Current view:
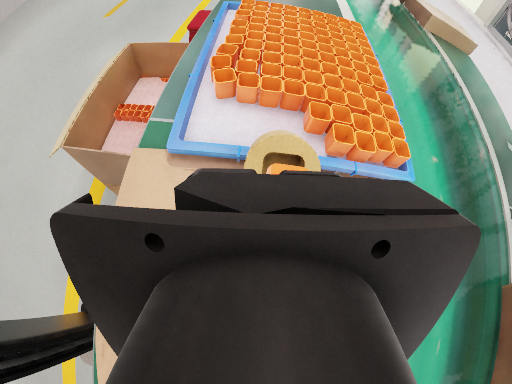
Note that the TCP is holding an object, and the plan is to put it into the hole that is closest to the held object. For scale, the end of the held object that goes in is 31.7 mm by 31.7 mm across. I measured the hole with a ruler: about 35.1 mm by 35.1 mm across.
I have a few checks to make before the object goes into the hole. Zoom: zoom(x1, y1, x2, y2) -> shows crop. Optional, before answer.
zoom(210, 110, 320, 220)
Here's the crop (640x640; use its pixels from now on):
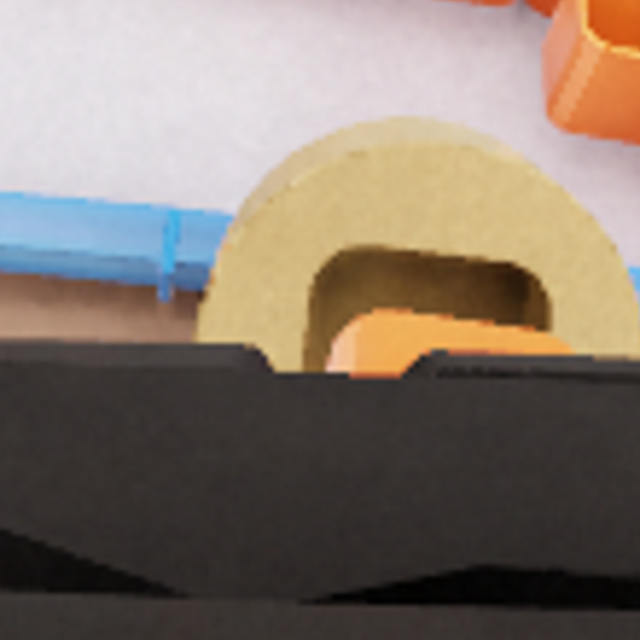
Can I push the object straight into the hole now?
Yes. It's lined up and straight, so guide it straight in.
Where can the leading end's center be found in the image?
(445,440)
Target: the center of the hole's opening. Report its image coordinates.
(422,371)
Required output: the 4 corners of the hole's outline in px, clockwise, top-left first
(315,238), (560,268), (520,495), (289,470)
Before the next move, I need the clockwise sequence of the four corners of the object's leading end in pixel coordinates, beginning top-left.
(338,301), (590,337), (543,569), (305,539)
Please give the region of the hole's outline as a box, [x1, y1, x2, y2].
[289, 238, 560, 495]
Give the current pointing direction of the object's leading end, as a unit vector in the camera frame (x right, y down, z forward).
[0.05, -0.34, 0.94]
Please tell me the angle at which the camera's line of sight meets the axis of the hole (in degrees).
17
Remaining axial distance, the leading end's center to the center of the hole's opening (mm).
Hard to tell at this size: about 14 to 34 mm. A closer look would help.
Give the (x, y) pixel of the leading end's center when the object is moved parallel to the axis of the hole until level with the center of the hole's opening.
(426,373)
